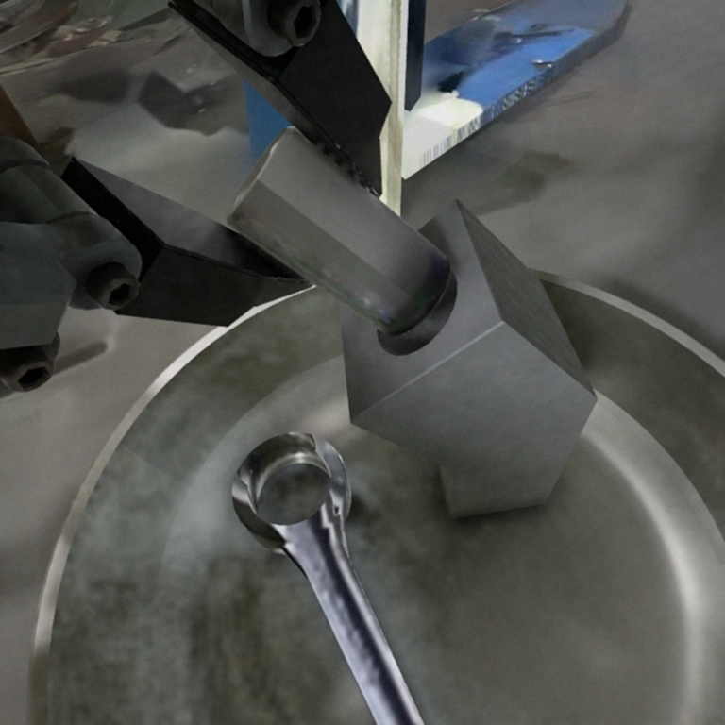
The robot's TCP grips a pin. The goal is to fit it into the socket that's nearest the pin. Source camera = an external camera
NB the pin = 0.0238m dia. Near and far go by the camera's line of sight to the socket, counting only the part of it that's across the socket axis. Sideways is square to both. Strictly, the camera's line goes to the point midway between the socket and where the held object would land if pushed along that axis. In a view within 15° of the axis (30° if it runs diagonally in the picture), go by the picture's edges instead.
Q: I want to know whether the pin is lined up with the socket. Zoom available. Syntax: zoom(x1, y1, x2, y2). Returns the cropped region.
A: zoom(230, 170, 560, 500)
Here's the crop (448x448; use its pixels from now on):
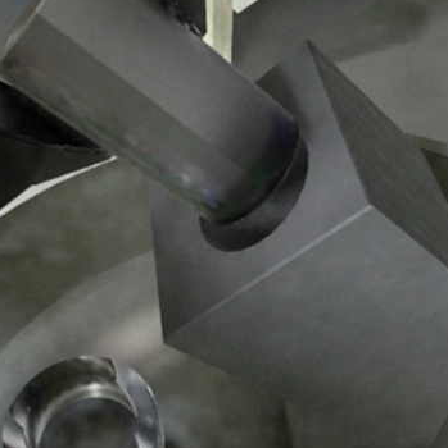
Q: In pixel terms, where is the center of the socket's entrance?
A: (250, 187)
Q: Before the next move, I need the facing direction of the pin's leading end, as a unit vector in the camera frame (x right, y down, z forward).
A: [0.75, 0.49, 0.44]
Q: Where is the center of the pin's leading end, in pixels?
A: (253, 171)
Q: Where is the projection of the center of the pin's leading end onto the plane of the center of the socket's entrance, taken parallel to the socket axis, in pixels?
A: (262, 178)
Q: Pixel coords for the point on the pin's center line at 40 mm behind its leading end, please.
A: (70, 32)
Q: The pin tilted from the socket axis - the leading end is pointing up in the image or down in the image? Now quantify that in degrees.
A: down, 1 degree
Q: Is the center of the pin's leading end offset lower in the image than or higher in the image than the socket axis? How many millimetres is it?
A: higher, 2.6 mm
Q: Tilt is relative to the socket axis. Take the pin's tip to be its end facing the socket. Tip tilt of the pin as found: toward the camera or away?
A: As found, the tip is tilted 10° toward the camera.
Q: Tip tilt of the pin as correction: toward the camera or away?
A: As correction, the tip should be tilted 10° away from the camera.
